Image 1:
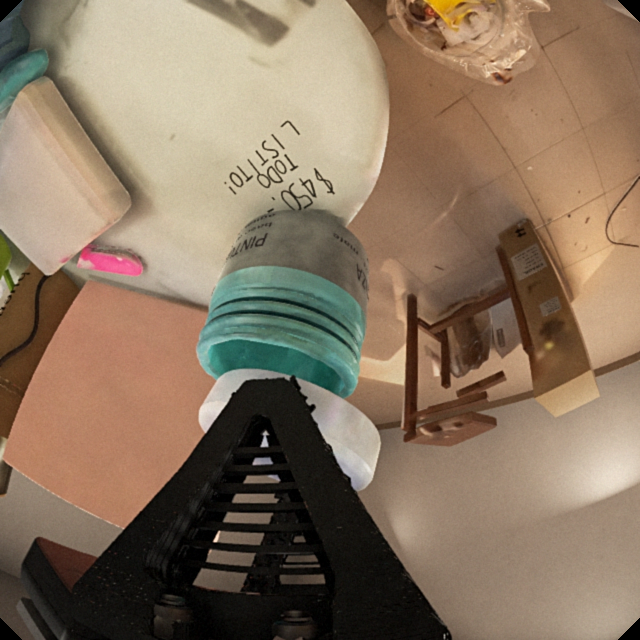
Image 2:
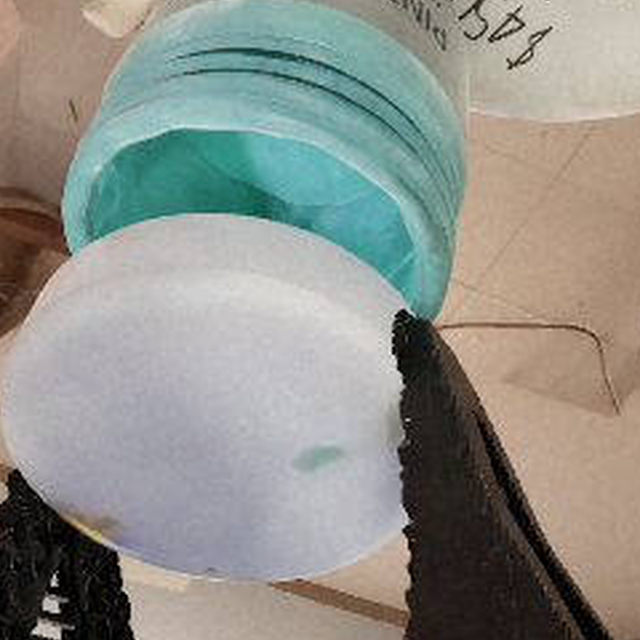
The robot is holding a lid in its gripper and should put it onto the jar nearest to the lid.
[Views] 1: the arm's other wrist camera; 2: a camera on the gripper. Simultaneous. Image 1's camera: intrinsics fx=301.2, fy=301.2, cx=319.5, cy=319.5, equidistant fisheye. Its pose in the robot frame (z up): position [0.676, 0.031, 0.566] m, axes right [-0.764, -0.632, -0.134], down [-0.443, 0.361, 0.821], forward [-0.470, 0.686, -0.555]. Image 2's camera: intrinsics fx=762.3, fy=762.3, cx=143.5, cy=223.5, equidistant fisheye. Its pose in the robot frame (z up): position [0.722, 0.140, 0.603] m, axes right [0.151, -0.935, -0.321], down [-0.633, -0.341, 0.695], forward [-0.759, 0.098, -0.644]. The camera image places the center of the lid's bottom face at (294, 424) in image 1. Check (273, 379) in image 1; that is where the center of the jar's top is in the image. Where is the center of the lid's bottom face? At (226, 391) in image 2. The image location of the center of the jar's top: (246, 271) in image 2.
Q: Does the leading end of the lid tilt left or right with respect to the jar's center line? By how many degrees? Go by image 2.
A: Left, 4 deg

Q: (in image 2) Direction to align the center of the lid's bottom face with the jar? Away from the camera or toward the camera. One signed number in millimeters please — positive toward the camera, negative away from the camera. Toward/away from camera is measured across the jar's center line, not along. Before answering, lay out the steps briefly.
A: Image 2: leading end at (226, 391), jar at (246, 271)
Image 1: leading end at (294, 424), jar at (273, 379)
Let g be the gap along the axis, d the offset away from image 2's camera, and s the offset to the right in image 2
s ≈ 2.8 mm
In image 2 it looks 19.9 mm out along the axis: 0.77 g + 0.64 d - 0.01 s = 19.9
In image 1 it looks 11.5 mm across the axis (right is positive): 0.92 d + 0.38 s = 11.5
Solving: g = 16.5 mm, d = 11.3 mm
=> +11.3

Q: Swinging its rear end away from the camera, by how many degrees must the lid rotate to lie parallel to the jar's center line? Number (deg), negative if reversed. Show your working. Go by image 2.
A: If it were straight, the lid would be seen about 60° from end-on
It's seen about 45° from end-on
Its rear end leans 60 - 45 = 15° toward the camera, so its leading end points away from the camera
=> +15

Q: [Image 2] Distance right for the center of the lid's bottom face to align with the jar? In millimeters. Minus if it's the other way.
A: -2.8

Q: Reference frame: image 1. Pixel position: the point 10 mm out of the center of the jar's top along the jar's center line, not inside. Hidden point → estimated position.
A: (268, 402)

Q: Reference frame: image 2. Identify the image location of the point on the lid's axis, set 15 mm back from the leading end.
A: (210, 459)

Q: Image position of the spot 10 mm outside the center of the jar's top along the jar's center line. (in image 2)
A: (231, 318)

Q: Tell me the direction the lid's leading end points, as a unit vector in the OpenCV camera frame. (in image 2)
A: [0.23, -0.52, 0.82]

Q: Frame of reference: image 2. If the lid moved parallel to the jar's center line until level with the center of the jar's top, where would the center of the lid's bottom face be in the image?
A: (250, 315)

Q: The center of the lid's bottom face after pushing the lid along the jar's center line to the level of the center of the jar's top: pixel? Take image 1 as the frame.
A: (300, 386)

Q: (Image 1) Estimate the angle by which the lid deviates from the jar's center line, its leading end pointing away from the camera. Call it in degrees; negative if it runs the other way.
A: +10

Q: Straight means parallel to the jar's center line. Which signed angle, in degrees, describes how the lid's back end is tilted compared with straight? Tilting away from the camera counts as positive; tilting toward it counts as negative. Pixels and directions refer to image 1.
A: -10°
